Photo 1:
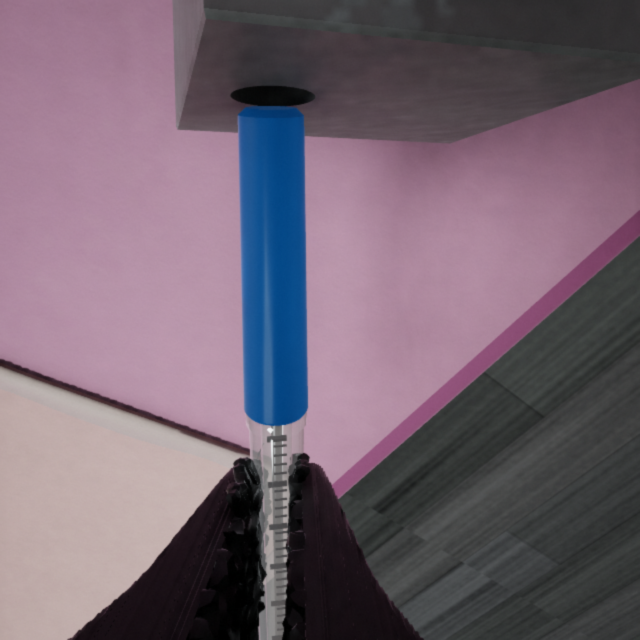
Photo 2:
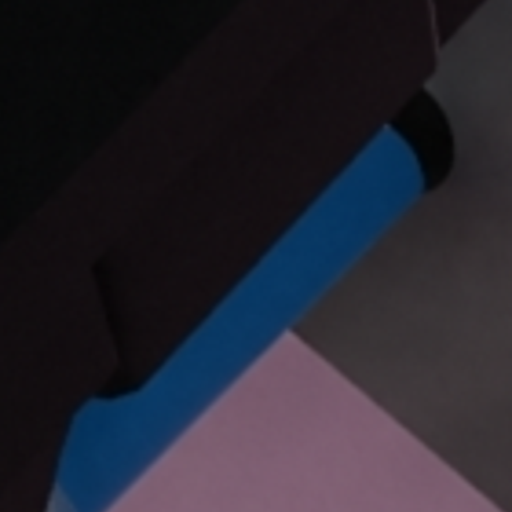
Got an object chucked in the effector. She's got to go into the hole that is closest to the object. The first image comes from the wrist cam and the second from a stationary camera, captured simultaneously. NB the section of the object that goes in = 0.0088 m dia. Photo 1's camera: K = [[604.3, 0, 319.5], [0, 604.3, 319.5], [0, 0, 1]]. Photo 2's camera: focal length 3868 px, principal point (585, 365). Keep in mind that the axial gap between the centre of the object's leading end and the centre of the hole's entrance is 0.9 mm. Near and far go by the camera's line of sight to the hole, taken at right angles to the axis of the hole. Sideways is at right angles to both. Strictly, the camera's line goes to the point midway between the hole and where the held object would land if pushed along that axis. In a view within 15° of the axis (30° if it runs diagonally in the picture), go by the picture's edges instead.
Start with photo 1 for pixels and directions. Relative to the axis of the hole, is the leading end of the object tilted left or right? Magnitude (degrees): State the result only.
Left, 0.4°
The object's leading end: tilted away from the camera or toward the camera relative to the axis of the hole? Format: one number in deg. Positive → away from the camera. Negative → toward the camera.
-16.5
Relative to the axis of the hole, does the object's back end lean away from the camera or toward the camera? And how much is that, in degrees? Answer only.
Away, 16.5°
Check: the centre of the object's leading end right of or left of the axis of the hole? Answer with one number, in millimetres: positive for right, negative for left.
-0.3
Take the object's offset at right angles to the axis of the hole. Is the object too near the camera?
No
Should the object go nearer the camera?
Yes
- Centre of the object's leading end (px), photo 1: (271, 107)
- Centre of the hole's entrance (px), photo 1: (273, 96)
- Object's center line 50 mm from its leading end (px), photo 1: (277, 460)
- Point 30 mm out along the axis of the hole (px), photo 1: (275, 356)
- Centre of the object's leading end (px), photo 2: (388, 154)
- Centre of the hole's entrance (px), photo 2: (401, 134)
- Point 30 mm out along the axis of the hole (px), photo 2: (152, 287)
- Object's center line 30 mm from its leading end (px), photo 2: (132, 397)
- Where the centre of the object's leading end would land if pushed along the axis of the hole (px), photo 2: (395, 150)
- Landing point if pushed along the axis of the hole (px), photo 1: (270, 100)
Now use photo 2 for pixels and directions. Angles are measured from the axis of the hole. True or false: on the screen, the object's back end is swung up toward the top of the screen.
False
